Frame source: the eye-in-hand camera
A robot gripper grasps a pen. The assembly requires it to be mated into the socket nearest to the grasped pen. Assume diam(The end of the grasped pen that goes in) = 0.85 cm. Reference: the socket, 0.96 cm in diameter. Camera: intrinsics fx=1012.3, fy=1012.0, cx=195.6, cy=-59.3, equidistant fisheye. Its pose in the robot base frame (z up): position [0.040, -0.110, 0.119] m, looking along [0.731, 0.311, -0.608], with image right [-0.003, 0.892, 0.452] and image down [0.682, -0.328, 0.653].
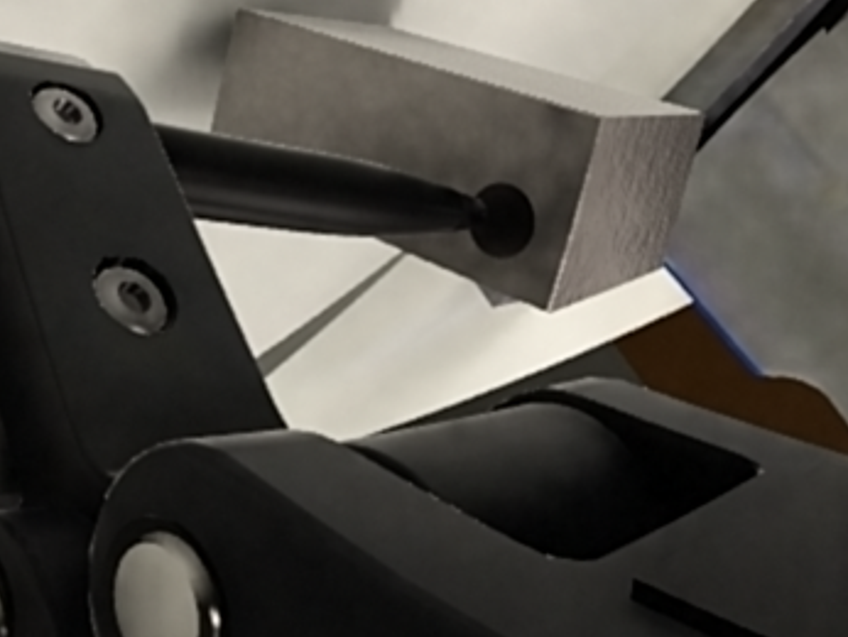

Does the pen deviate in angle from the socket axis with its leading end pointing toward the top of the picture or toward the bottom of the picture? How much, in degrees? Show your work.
Leading end at (476,213)
30 mm back along its center line: (296,190)
If it were straight, that would be at (324,236)
The difference has a component of 50.2 px toward the top of the picture
At about 9.79 px/mm, that's 50.2 / 9.79 = 5.1 mm
Its back end leans asin(5.1 / 30) = 10° that way, so its leading end points toward the bottom of the picture
Final answer: 10 degrees down

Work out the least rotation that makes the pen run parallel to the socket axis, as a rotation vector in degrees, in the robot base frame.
[-10, 7, 0]

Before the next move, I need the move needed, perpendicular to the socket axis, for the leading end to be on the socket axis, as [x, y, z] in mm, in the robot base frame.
[-0.7, 0.5, 2.1]

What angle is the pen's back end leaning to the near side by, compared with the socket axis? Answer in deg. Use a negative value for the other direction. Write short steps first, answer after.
If it were straight, the pen would be seen about 31° from end-on
It's seen about 38° from end-on
Its back end leans 38 - 31 = 7° to the far side, so its leading end points to the near side
Final answer: -7

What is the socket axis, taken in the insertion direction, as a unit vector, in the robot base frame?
[0.59, 0.81, 0.00]

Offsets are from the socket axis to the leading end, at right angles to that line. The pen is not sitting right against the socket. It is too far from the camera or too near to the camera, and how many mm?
Too far from the camera, by 1.8 mm.

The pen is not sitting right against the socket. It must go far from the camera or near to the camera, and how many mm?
Near to the camera, by 1.8 mm.

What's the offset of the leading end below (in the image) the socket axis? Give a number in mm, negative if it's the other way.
-1.3

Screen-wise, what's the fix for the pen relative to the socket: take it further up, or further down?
Take it further down on the screen.
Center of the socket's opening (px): (500,220)
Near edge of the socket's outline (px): (534,214)
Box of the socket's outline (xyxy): [468, 182, 534, 258]
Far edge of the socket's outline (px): (468,226)
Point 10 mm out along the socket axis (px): (459,228)
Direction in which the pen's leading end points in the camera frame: [0.80, 0.26, 0.54]
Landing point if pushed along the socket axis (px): (487,212)
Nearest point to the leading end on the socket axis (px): (490,222)
